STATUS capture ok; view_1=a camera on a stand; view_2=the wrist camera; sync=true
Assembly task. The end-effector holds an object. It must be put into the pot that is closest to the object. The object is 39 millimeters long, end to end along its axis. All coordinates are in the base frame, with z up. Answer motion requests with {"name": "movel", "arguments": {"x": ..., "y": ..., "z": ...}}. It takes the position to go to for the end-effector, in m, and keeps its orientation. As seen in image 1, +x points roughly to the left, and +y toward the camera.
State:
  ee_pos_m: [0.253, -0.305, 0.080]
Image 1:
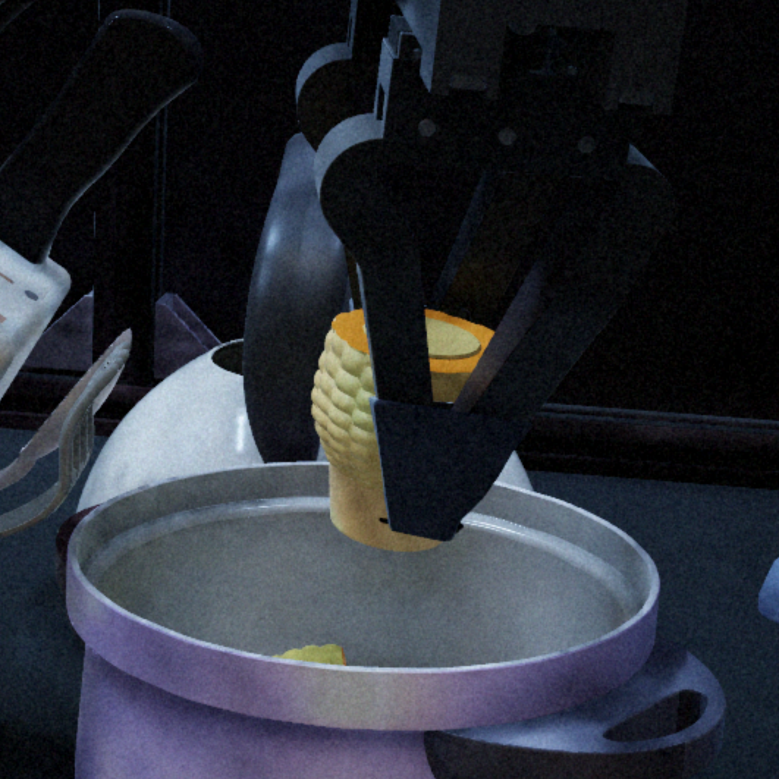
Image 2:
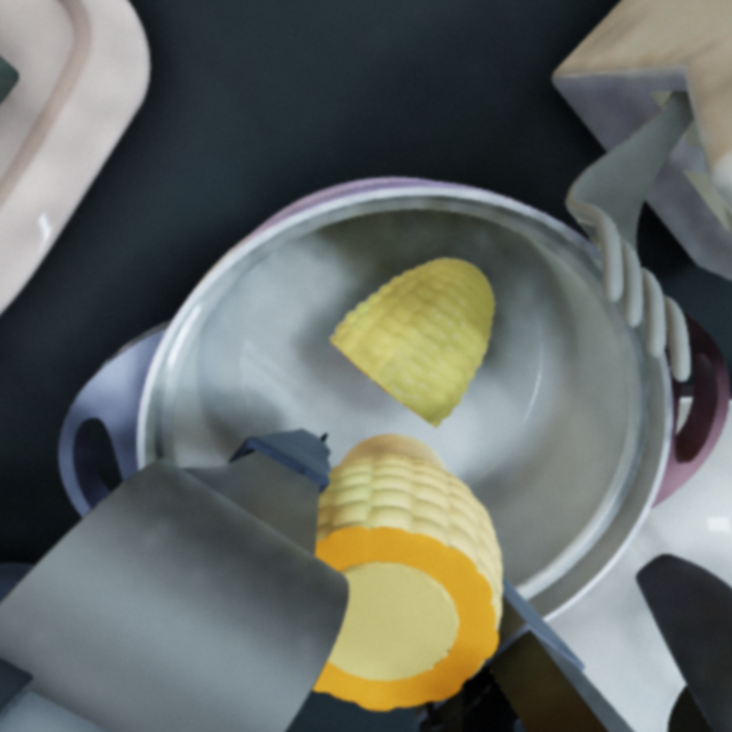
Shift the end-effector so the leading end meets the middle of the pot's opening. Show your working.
Now at [0.253, -0.305, 0.080]
Move by [0.004, -0.004, -0.008]
x: 0.253 + 0.004 = 0.257
y: -0.305 - 0.004 = -0.309
z: 0.080 - 0.008 = 0.072
Final answer: {"name": "movel", "arguments": {"x": 0.257, "y": -0.309, "z": 0.072}}
